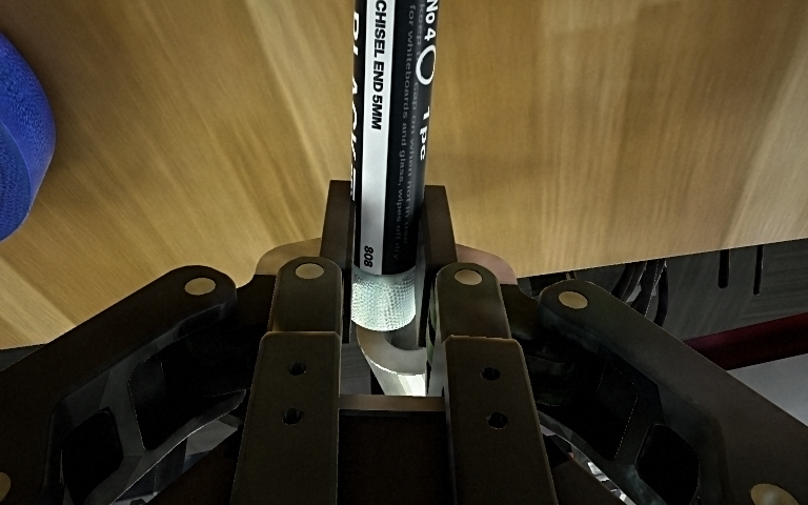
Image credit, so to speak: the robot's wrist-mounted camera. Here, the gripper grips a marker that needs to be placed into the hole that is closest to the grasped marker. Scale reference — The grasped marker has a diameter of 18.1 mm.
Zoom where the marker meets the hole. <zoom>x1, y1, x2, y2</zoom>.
<zoom>110, 30, 510, 430</zoom>
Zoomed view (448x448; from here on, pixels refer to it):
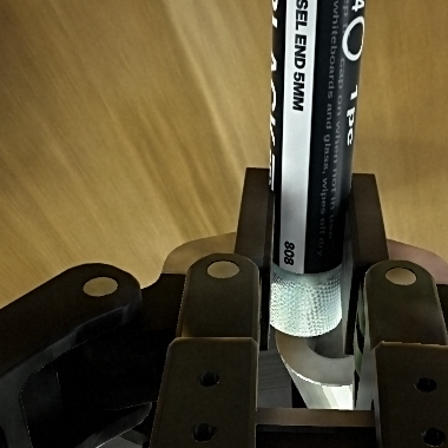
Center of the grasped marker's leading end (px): [303, 313]
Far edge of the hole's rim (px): [327, 293]
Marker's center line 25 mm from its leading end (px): [308, 221]
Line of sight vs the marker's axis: 52.8°
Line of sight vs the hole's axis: 32.9°
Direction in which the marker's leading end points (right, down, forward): [-0.06, 0.85, 0.53]
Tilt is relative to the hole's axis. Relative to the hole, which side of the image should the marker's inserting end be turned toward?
Right
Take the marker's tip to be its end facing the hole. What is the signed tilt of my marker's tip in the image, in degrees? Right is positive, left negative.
-20.0°
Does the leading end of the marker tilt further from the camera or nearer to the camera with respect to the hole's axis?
Nearer
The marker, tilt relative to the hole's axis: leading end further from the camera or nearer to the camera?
Nearer
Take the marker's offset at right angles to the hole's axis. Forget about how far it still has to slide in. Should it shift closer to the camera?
No
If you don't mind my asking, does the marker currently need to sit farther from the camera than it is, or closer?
farther
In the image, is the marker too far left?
Yes
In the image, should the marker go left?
No
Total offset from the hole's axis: 7.4 mm
